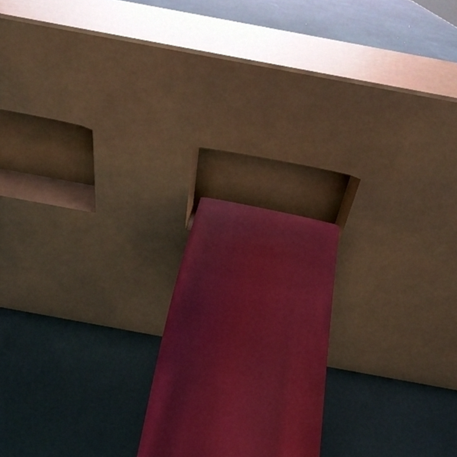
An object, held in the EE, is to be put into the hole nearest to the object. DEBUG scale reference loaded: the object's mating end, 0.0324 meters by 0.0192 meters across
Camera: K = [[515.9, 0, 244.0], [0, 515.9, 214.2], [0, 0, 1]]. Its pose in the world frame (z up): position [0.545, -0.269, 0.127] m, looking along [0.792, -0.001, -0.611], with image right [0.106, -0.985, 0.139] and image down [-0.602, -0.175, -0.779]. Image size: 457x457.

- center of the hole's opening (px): (268, 204)
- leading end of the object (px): (263, 238)
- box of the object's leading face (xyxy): [193, 195, 340, 277]
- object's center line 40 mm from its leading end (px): (242, 389)
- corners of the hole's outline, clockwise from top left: (193, 144), (362, 175), (334, 256), (184, 229)
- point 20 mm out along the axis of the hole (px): (261, 262)
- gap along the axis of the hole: 2.2 mm
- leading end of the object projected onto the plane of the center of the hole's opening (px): (264, 232)
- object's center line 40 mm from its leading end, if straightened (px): (246, 381)
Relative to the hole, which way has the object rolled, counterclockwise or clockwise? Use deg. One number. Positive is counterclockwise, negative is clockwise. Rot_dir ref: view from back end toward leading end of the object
-1
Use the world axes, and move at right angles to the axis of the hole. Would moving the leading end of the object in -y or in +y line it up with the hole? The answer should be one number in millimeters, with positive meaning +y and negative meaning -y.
0.5
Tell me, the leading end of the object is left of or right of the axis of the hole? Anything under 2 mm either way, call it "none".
none
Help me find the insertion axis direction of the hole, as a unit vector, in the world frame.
[1.00, 0.00, 0.00]
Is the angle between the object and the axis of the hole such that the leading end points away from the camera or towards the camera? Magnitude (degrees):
towards, 4°
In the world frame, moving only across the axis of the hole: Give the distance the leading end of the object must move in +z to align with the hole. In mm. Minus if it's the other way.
8.6
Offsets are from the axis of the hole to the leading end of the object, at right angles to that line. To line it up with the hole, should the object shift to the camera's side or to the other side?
the camera's side
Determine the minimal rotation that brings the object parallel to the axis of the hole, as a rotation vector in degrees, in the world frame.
[0, 4, 0]
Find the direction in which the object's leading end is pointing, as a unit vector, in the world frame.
[1.00, -0.01, 0.07]
